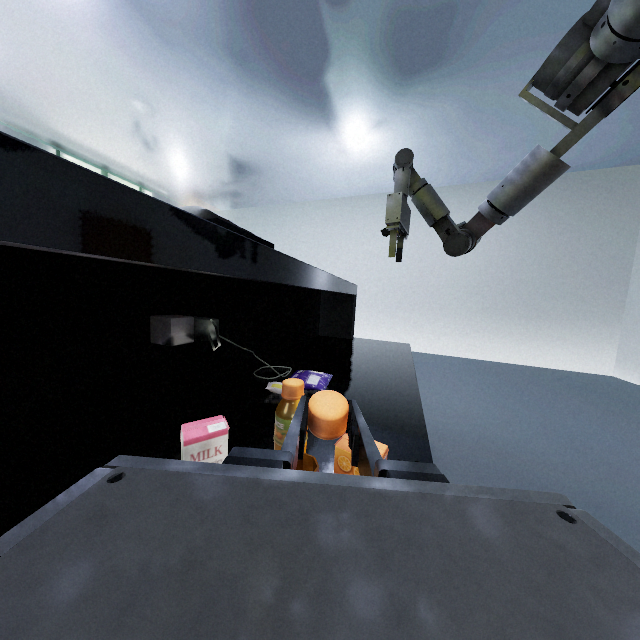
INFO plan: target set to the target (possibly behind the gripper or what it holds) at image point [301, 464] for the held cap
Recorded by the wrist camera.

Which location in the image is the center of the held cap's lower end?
(327, 422)
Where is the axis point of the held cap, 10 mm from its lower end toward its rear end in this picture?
(328, 412)
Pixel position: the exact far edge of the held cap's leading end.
(327, 406)
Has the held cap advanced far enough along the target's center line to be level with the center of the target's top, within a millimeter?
no
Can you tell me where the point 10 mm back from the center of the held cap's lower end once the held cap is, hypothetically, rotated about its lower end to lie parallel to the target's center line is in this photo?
(328, 409)
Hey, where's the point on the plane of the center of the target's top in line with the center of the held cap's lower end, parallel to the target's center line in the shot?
(325, 450)
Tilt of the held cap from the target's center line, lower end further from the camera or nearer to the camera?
further
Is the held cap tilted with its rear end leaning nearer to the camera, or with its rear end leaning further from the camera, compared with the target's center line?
nearer
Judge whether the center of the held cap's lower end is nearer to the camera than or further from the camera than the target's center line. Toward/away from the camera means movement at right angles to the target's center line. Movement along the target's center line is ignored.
further
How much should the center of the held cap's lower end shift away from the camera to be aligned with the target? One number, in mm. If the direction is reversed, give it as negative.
-16.7
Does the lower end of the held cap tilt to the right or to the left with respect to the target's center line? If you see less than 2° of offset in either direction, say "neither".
neither
